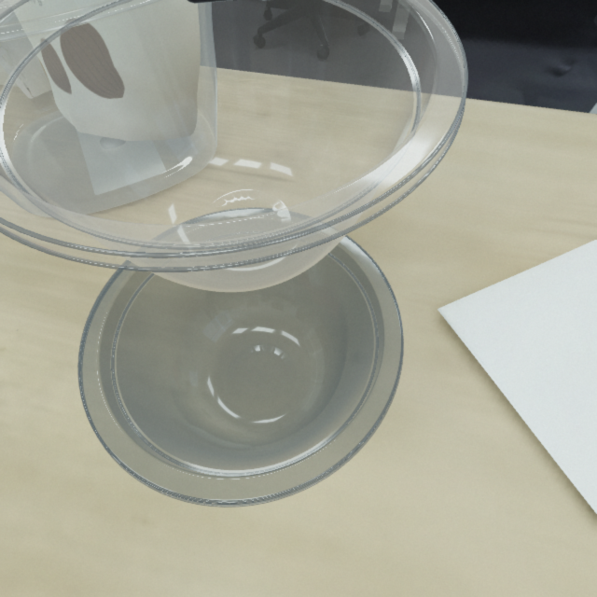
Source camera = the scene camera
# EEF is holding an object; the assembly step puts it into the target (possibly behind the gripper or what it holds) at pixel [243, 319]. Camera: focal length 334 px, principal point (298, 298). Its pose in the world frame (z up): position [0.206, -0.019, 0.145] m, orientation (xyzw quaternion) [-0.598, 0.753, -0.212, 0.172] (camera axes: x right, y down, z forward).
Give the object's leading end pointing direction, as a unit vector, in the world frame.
[0.09, -0.01, -1.00]
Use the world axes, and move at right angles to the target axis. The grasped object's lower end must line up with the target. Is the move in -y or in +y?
+y
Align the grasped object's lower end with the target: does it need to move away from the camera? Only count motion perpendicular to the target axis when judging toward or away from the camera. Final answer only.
No
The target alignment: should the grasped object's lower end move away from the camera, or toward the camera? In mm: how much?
29.9 mm toward
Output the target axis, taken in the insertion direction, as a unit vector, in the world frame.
[0.00, 0.00, -1.00]
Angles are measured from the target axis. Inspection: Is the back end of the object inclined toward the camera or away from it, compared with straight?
The back end is inclined 5.4° toward the camera.
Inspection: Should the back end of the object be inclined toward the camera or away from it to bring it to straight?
The back end should be inclined 5.4° away from the camera.
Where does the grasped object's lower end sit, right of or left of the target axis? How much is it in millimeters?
7.5 mm right
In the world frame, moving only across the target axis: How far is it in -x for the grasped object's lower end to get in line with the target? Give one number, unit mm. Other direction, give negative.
30.2
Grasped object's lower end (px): (245, 224)
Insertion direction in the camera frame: [0.01, 0.53, 0.85]
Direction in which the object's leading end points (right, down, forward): [0.00, 0.44, 0.90]
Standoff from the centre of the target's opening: 8.5 mm
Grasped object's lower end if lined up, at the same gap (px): (239, 304)
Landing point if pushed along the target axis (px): (249, 242)
